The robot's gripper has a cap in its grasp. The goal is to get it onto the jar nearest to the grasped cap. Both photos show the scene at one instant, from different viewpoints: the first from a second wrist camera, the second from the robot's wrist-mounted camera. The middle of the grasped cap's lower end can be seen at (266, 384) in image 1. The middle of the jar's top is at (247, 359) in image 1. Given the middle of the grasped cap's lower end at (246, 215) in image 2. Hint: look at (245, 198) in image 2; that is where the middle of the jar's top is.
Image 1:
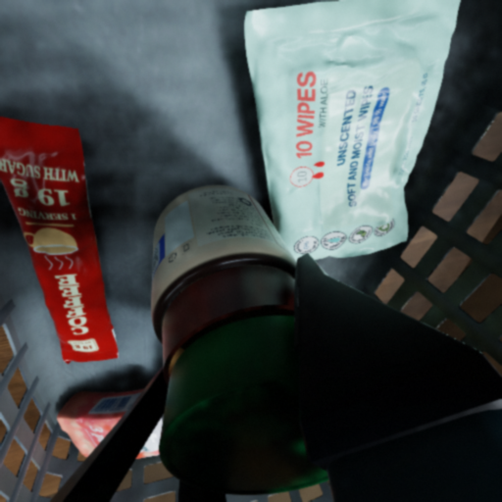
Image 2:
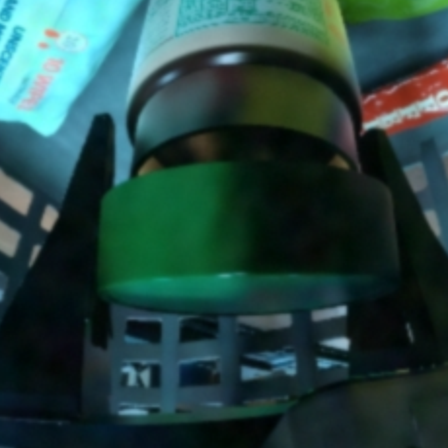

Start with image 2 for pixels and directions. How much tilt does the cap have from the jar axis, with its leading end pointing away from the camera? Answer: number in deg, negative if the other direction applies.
-13.2

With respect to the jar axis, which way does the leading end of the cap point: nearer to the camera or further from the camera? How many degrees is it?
Nearer, 13.2 deg

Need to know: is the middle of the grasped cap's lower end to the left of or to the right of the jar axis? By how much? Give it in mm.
Right, 0.2 mm

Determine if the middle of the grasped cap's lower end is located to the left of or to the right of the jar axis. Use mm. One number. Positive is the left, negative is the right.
-0.2

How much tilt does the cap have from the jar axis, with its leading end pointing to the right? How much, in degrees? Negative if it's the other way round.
-1.0

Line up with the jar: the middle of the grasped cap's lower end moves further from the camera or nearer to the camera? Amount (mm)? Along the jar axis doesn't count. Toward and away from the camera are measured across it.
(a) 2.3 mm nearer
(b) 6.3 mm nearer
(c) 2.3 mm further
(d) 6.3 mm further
d

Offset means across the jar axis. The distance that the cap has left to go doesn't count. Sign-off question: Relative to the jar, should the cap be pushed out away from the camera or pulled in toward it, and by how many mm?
Out away from the camera, 6.3 mm
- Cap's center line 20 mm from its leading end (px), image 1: (275, 448)
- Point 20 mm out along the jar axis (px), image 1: (264, 418)
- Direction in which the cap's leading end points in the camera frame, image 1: [-0.08, -0.51, 0.85]
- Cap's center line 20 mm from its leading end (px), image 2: (249, 299)
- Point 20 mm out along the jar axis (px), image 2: (246, 270)
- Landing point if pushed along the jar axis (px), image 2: (245, 185)
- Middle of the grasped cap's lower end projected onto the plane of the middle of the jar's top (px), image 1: (259, 362)

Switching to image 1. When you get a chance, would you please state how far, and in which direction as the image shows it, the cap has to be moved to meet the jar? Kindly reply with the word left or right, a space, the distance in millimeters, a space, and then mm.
left 3.8 mm

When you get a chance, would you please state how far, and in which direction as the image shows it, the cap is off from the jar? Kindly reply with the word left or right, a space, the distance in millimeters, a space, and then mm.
right 3.8 mm

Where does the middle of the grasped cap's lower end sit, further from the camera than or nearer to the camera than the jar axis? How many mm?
Further, 5.1 mm
